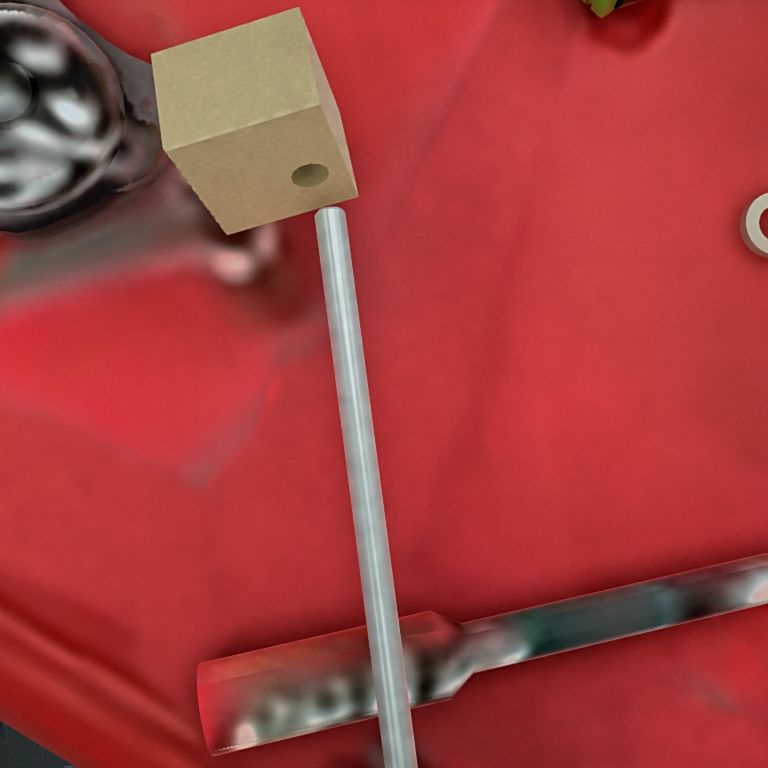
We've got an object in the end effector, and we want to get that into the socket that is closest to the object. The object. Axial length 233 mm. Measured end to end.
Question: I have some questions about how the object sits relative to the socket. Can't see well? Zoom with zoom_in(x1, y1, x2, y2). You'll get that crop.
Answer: zoom_in(220, 150, 410, 340)
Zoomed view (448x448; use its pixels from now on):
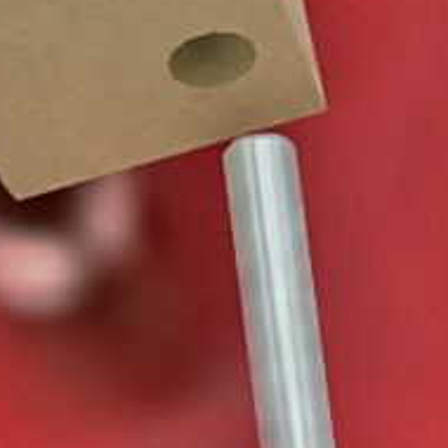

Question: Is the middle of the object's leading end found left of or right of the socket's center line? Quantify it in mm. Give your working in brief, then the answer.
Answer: Leading end at (258, 141), socket at (212, 60)
Gap along the axis ≈ 9.7 mm
Pushed straight in, it lands at (240, 59)
Its miss has a component of 28.0 px right
Scale that way ≈ 10.23 px/mm
Offset = 28.0 / 10.23 = 2.7 mm
So: 2.7 mm right

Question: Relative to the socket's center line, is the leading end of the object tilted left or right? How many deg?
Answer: 5 deg right

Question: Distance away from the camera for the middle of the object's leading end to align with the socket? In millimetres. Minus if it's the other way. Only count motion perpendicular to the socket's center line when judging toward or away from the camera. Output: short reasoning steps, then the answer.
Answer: Leading end at (258, 141), socket at (212, 60)
Gap along the axis ≈ 9.7 mm
Pushed straight in, it lands at (240, 59)
Its miss has a component of 4.9 px away from the camera
Scale that way ≈ 6.2 px/mm
Offset = 4.9 / 6.2 = 0.8 mm
So: -0.8

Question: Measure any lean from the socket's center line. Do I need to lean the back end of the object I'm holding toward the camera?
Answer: Yes.

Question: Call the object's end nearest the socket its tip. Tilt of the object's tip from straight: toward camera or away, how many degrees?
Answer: Toward, 17°

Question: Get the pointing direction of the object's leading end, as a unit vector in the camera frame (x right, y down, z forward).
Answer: [-0.13, -0.99, 0.09]

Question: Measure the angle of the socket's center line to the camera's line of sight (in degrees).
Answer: 54

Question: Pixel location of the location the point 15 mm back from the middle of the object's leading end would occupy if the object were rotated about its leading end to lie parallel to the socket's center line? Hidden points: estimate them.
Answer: (286, 275)
